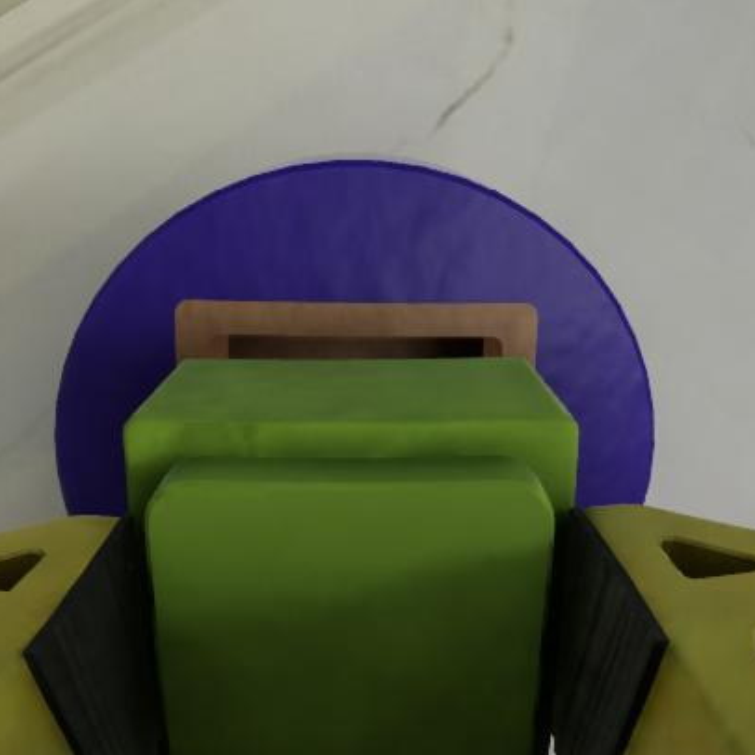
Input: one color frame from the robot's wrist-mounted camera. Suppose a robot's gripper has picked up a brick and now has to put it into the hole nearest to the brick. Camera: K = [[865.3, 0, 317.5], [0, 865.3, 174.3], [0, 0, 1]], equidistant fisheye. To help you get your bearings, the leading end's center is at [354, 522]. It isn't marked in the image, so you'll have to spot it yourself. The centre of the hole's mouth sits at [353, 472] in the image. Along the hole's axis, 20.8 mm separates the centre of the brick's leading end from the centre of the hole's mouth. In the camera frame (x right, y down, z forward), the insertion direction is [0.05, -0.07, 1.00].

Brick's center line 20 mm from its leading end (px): [349, 630]
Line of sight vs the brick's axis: 24°
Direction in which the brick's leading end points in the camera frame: [0.05, -0.02, 1.00]
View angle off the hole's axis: 24°
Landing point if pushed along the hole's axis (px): [355, 441]
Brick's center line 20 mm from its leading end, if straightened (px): [352, 642]

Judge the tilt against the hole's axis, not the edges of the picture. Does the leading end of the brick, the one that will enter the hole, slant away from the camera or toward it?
away

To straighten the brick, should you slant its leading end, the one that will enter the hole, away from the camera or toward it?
toward

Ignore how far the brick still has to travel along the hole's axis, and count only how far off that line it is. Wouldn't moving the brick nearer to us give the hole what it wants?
No

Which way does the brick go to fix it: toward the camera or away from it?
Away from the camera, 4 mm.

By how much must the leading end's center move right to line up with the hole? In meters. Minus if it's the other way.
0.000

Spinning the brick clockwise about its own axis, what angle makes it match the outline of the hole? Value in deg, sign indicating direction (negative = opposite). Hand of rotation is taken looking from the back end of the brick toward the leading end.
+1

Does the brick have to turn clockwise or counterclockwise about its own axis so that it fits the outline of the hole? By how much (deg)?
Clockwise, 1°
